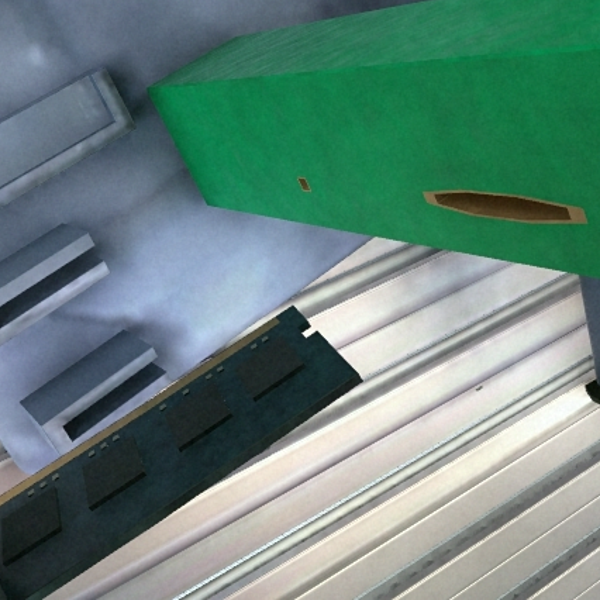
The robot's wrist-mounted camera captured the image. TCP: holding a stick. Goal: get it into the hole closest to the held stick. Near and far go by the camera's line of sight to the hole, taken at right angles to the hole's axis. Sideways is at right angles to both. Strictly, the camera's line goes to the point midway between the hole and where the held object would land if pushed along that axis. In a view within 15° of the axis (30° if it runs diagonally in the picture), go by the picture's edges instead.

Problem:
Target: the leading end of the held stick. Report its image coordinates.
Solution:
(325, 338)

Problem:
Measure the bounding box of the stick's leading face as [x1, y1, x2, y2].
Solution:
[293, 305, 363, 379]

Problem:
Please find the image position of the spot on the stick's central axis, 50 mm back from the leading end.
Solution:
(49, 521)

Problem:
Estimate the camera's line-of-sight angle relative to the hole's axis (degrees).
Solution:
56 degrees

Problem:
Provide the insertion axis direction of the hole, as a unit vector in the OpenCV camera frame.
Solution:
[0.76, -0.54, 0.36]

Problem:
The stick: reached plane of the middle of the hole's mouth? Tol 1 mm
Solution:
no

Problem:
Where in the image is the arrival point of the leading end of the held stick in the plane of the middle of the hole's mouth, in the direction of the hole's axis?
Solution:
(490, 211)

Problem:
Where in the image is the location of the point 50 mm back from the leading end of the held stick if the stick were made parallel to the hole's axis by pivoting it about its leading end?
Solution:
(52, 547)

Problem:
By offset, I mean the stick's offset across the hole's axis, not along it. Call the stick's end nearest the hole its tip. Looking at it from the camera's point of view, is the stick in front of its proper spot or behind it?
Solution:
behind

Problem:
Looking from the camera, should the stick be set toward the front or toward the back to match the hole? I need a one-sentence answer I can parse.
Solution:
It should be set toward the front.

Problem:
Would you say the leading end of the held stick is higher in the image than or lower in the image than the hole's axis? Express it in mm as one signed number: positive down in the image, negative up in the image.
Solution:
0.2

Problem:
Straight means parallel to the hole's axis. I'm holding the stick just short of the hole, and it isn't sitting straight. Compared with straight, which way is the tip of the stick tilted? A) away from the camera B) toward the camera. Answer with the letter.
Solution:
B

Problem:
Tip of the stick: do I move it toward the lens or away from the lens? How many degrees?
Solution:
Away from the lens, 14°
